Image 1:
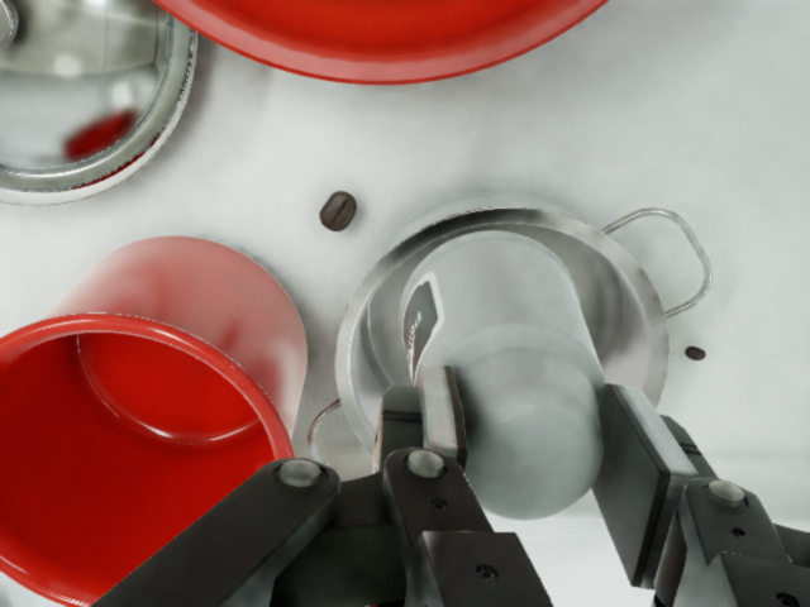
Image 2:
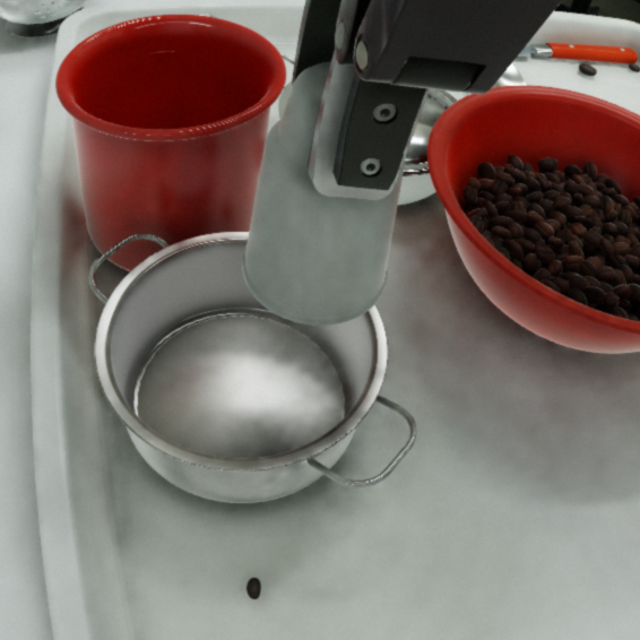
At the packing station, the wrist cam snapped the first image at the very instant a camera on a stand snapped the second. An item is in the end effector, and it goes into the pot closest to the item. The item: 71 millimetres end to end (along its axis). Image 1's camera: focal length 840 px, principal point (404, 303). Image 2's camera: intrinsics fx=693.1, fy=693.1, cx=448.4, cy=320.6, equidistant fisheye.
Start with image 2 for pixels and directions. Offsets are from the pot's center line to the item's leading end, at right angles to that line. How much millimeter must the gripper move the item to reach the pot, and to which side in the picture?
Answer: 22.2 mm to the left
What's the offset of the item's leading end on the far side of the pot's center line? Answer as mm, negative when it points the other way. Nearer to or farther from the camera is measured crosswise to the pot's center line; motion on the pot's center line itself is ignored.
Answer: 14.4
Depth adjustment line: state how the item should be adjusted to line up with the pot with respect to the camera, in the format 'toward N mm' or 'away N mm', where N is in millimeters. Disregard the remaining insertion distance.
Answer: toward 14.4 mm
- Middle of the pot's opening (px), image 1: (501, 368)
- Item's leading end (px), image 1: (488, 315)
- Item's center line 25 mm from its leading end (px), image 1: (500, 357)
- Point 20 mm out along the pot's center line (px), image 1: (510, 401)
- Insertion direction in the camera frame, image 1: [-0.01, -0.39, 0.92]
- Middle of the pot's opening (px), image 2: (240, 335)
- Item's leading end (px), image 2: (314, 269)
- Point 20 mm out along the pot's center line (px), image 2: (241, 296)
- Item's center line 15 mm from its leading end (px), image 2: (320, 236)
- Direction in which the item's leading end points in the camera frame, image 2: [-0.25, 0.62, 0.74]
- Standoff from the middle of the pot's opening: 19.7 mm
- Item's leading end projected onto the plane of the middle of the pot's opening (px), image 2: (308, 308)
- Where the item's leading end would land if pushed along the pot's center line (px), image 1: (481, 287)
